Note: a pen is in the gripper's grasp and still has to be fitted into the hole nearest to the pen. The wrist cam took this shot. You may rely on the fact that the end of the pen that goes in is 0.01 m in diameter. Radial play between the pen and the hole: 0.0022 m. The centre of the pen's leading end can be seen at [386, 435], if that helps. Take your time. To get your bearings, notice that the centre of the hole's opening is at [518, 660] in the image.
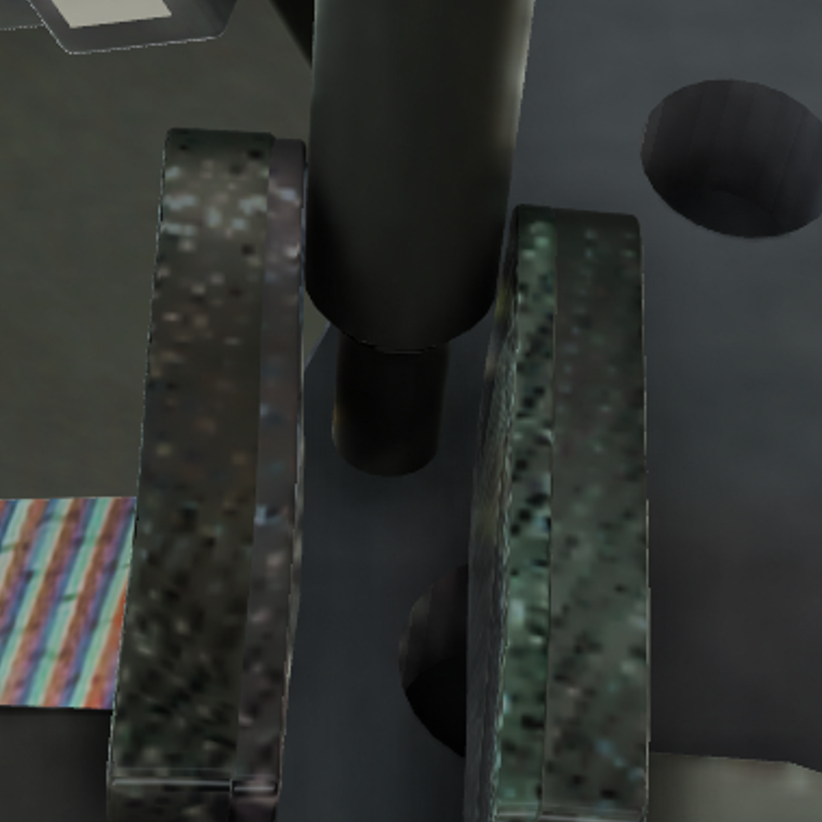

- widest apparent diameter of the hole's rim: 241 px
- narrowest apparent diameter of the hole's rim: 214 px
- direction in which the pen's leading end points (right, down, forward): [-0.12, 0.68, 0.72]
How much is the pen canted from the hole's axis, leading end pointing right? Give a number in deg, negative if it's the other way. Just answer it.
1
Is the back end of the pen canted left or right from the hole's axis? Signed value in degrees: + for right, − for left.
-1
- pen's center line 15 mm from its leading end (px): [403, 244]
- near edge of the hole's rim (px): [501, 771]
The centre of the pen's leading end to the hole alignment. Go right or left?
right
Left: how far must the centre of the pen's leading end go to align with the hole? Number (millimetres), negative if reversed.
-9.8
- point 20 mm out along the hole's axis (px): [558, 491]
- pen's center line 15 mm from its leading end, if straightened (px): [404, 280]
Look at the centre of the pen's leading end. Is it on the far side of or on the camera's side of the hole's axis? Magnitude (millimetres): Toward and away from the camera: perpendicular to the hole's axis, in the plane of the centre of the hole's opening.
5.3 mm to the far side
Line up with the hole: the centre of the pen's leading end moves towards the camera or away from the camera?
towards
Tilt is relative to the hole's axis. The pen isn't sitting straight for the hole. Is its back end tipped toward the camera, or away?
Away
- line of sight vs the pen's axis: 41°
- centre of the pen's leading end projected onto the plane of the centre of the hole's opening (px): [372, 557]
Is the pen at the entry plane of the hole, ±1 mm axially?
no
